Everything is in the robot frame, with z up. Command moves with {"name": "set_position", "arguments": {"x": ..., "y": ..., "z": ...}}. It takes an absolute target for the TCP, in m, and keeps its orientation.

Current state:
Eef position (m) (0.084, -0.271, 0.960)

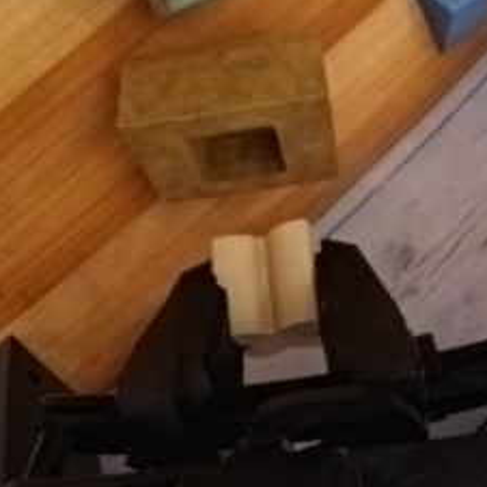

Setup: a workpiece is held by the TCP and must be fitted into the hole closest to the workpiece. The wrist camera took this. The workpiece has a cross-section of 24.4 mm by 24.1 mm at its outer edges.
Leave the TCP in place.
{"name": "set_position", "arguments": {"x": 0.084, "y": -0.271, "z": 0.960}}
